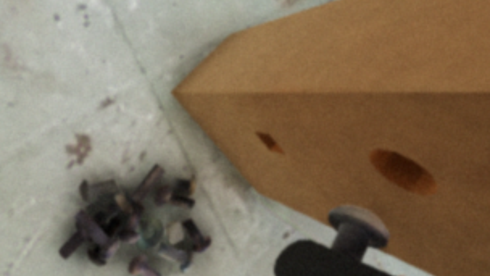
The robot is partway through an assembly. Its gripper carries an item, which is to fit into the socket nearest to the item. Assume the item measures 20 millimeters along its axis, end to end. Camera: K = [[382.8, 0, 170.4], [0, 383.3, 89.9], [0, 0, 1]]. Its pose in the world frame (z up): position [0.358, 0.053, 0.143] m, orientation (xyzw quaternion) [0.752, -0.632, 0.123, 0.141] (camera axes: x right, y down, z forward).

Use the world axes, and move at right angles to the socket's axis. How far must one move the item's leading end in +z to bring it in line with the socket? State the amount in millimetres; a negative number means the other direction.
-2

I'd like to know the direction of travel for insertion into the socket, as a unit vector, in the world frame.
[0.79, -0.62, 0.00]

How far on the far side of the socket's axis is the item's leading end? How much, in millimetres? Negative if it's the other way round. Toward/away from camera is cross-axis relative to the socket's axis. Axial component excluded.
-3

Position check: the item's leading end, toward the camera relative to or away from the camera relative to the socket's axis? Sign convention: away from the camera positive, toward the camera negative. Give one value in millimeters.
-3

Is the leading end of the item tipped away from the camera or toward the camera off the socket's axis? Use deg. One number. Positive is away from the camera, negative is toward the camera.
8

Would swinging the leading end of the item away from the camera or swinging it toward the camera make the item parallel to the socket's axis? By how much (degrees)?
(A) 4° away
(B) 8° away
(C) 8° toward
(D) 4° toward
C

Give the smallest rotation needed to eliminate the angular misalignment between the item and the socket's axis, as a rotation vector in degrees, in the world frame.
[-8, -10, 0]

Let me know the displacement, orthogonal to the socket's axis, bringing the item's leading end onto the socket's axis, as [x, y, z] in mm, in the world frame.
[-1.8, -2.3, -1.9]

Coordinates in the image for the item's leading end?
[362, 217]

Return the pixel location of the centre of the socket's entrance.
[401, 172]

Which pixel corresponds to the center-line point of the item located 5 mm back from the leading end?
[350, 243]

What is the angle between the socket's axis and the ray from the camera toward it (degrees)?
65°

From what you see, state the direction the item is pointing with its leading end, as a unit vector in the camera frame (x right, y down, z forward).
[0.60, -0.67, 0.43]

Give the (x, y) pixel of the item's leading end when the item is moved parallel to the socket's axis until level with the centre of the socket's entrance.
[403, 163]
